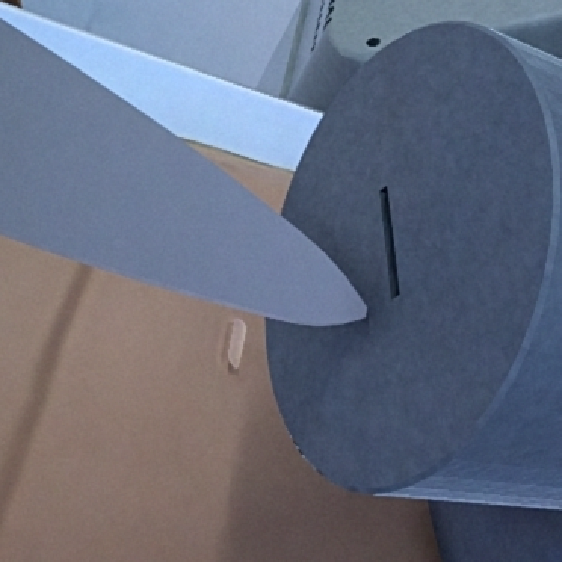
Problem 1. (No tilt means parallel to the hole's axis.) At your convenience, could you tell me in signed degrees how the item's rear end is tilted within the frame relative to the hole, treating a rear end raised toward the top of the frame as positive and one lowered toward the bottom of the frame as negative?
+10.8°
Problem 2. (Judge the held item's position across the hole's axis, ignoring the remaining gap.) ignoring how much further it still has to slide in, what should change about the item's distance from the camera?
make it closer
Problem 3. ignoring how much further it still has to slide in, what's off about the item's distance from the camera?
it's too far
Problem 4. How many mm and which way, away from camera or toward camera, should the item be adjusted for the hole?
1.2 mm toward the camera.
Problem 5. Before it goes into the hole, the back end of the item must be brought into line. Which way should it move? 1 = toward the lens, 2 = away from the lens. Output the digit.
2
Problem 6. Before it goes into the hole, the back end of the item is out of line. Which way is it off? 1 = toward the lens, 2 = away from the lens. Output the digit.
1
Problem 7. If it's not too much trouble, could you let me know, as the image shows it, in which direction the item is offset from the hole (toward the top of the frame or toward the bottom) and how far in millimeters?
Toward the bottom of the frame, 9.9 mm
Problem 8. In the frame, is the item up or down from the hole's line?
It's down from the line in the frame.
